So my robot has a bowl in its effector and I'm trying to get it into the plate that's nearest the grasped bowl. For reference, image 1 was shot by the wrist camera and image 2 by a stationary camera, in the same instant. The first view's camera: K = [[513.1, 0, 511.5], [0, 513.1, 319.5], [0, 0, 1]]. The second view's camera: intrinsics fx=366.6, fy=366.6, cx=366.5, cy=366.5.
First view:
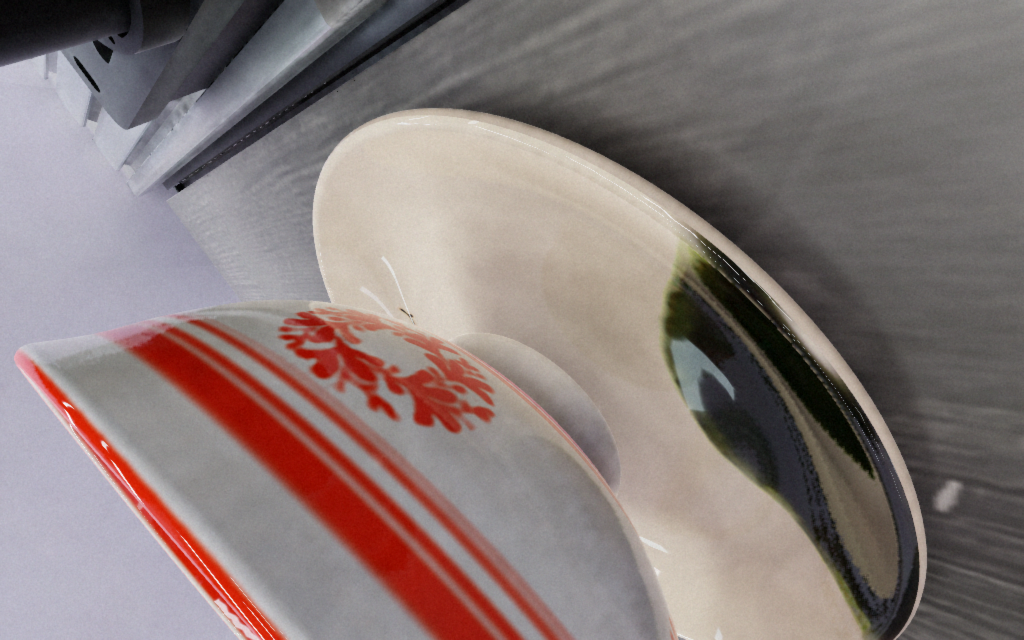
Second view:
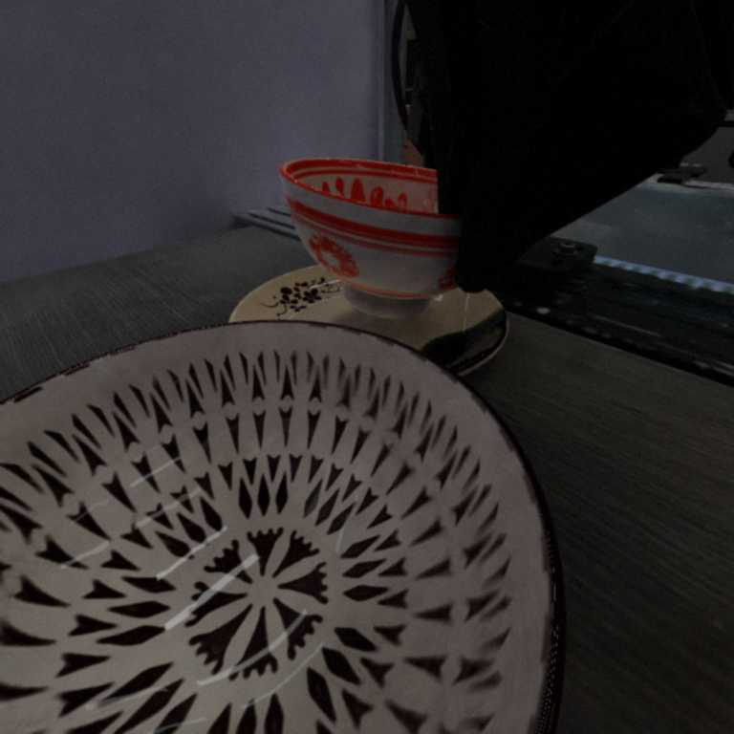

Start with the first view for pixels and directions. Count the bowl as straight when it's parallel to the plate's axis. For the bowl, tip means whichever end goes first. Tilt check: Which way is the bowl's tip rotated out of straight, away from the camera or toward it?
The tip is rotated 8° away from the camera.
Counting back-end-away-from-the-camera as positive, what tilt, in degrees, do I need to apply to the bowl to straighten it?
8 degrees
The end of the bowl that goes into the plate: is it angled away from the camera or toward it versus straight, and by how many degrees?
Away from the camera, 8°
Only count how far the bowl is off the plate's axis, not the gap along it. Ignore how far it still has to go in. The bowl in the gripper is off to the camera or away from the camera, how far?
To the camera, 11.1 mm.
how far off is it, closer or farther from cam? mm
closer, 11.1 mm
